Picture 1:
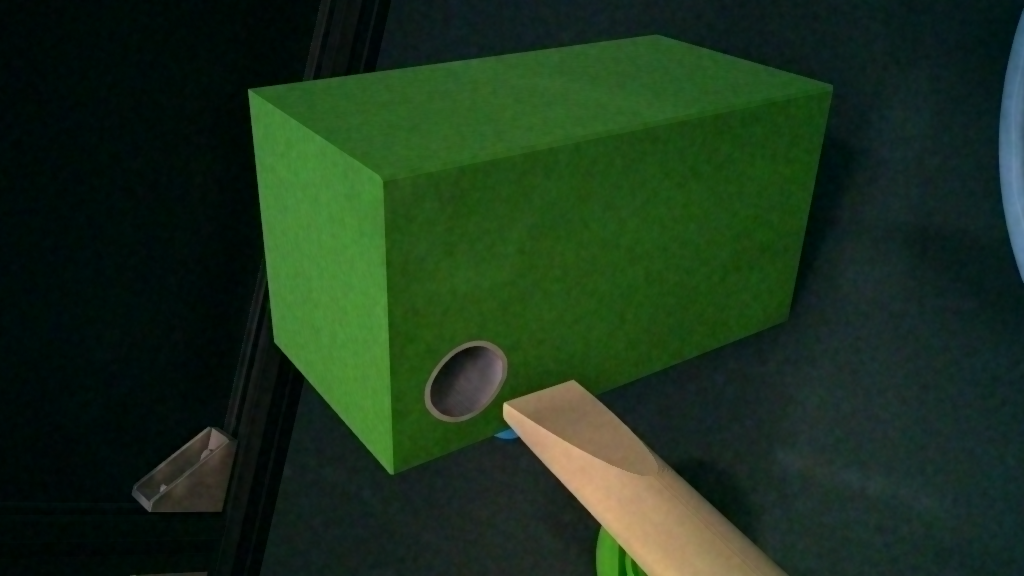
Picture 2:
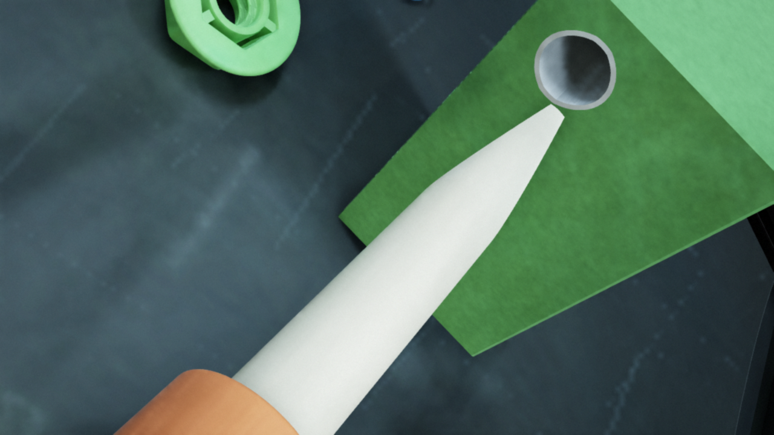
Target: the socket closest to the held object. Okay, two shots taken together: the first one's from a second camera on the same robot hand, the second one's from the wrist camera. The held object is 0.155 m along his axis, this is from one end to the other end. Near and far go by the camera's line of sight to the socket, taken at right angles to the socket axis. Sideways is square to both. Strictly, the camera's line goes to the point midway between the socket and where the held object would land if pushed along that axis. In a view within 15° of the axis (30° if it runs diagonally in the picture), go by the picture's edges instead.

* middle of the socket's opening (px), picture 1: (467, 381)
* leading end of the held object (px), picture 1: (537, 397)
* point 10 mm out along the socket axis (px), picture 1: (500, 411)
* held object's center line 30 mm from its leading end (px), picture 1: (652, 512)
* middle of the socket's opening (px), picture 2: (573, 71)
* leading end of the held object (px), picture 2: (535, 131)
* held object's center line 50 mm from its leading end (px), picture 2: (382, 298)
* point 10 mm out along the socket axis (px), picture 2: (549, 96)
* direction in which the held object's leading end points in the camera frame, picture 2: [0.53, -0.50, 0.68]
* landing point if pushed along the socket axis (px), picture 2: (567, 97)
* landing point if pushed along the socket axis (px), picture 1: (491, 359)

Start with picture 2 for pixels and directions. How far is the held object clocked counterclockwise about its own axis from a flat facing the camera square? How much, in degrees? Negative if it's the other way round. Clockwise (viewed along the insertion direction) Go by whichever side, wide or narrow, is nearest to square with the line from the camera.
-3

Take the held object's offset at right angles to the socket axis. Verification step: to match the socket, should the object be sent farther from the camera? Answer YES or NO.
NO

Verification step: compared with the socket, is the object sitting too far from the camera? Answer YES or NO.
YES

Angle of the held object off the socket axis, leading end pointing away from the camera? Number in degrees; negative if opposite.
6

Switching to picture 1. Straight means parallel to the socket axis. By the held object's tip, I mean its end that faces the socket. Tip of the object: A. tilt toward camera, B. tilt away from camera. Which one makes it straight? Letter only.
A

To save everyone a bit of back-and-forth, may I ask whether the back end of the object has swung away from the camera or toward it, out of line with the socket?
Toward
